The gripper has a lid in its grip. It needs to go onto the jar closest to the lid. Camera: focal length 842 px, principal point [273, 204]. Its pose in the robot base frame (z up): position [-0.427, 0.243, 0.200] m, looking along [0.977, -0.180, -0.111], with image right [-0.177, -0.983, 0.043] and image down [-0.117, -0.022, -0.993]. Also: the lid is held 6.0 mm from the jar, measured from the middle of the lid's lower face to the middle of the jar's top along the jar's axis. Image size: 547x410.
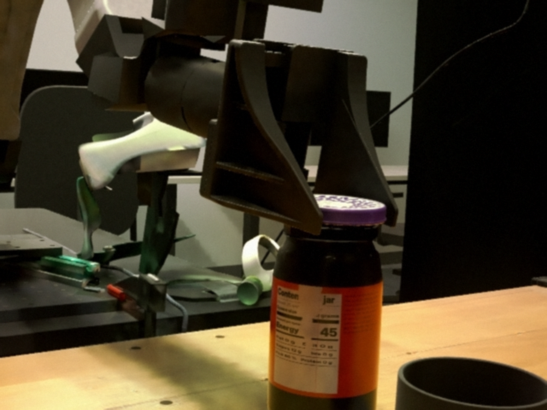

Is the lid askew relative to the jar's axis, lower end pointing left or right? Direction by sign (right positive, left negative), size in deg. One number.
-1
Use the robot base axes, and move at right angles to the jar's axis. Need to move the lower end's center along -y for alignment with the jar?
Yes
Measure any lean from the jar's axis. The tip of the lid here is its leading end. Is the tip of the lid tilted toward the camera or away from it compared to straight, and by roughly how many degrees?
Away from the camera, 2°
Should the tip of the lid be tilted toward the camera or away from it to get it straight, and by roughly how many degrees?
Toward the camera, 2°
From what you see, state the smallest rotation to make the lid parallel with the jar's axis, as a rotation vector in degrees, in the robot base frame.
[-1, 2, 0]
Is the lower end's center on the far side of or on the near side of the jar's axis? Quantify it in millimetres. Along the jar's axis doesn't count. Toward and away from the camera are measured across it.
Hard to tell from this view: somewhere between 29 mm to the near side and 9 mm to the near side. I'd look again from closer, or from another side.
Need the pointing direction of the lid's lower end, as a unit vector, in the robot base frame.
[0.03, 0.02, -1.00]
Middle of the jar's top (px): [331, 222]
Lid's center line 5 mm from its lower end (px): [333, 208]
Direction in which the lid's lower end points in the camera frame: [-0.06, 0.99, 0.14]
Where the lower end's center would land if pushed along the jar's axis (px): [332, 225]
